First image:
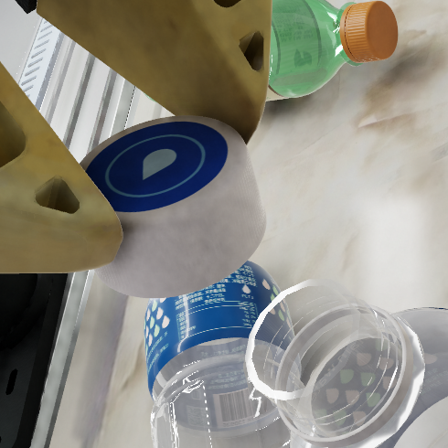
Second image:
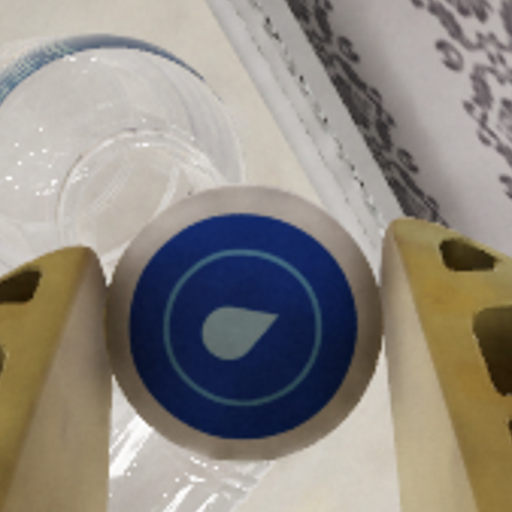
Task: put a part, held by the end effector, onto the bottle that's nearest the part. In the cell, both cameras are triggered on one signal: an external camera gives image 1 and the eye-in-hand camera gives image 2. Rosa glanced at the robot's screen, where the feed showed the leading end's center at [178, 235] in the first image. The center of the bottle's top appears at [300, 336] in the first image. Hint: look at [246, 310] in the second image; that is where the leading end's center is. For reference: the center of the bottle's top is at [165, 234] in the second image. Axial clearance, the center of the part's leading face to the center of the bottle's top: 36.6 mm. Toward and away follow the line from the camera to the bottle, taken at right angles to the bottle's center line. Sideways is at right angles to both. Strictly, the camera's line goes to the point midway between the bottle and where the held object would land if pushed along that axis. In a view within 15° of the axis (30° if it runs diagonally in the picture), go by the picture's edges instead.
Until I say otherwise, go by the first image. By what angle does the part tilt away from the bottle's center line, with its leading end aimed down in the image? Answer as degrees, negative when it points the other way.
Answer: 24
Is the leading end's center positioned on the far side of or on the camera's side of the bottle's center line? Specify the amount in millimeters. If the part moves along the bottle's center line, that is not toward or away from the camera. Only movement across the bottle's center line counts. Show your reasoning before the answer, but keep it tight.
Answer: The first image: leading end at [178, 235], bottle at [300, 336]
The second image: leading end at [246, 310], bottle at [165, 234]
Let g be the gap along the axis, d the offset away from the first image's camera, and s the offset downward in the first image
s ≈ 0.6 mm
In the first image it looks 26.9 mm out along the axis: 0.7 g + 0.71 d = 26.9
In the second image it looks 1.2 mm across the axis (down is positive): 0.89 d - 0.46 s = 1.2
Solving: g = 36.7 mm, d = 1.7 mm
So: 1.7 mm to the far side
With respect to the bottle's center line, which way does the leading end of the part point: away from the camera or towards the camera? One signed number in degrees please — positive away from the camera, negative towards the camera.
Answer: 6
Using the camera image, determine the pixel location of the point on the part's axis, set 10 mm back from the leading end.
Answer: [163, 189]
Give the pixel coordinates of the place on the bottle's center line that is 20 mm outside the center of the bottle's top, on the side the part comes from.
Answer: [241, 285]
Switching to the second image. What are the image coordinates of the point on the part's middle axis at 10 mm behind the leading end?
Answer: [244, 321]
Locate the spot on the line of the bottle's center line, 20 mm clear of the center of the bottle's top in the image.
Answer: [203, 264]
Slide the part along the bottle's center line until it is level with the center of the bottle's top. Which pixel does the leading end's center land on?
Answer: [167, 244]
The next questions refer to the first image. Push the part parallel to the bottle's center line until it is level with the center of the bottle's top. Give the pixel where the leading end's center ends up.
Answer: [293, 335]
